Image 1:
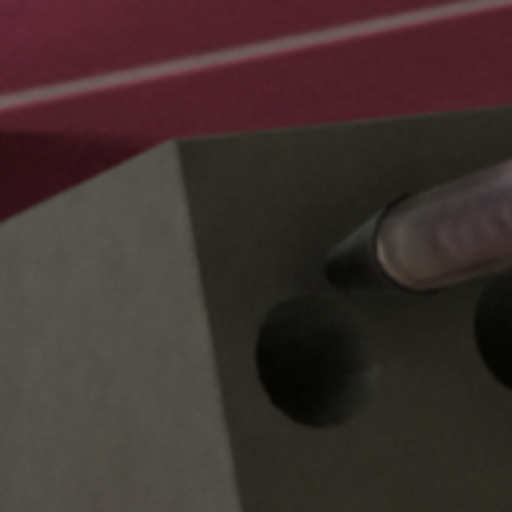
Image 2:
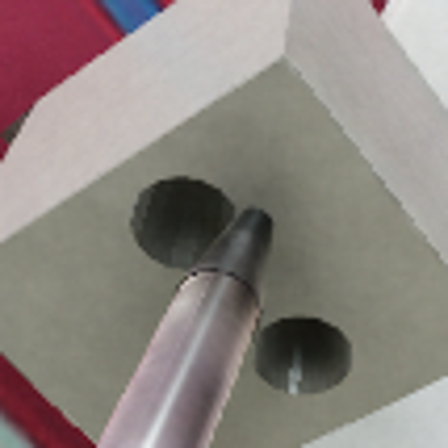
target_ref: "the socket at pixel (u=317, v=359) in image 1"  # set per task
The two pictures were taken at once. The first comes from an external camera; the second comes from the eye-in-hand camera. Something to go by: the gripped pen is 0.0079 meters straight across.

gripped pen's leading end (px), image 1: (342, 269)
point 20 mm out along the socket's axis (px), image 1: (439, 317)
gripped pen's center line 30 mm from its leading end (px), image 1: (486, 221)
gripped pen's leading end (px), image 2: (256, 220)
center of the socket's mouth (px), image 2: (184, 225)
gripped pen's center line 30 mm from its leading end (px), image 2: (177, 395)
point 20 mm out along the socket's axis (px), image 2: (153, 347)
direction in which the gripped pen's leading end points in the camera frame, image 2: [0.23, -0.42, 0.88]
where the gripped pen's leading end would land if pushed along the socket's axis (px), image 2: (257, 215)
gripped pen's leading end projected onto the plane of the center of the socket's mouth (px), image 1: (336, 272)

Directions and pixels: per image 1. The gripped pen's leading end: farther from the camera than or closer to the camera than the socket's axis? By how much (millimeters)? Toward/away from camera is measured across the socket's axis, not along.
farther, 4.5 mm

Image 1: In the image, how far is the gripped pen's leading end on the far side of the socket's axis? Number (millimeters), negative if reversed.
4.5

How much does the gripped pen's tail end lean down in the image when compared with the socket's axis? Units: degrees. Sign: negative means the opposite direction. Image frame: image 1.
1

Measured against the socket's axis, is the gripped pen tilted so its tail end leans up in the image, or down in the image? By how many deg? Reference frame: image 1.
down, 1 deg

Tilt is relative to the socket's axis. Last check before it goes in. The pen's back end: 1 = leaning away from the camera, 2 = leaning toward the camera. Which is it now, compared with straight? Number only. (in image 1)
2

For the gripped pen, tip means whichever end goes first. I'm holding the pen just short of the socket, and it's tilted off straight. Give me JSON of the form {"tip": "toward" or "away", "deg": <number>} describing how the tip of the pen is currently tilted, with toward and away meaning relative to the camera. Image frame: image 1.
{"tip": "away", "deg": 9}

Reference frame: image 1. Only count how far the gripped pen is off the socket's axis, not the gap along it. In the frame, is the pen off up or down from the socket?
up

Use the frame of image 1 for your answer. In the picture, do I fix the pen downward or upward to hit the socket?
Fix it downward in the picture.
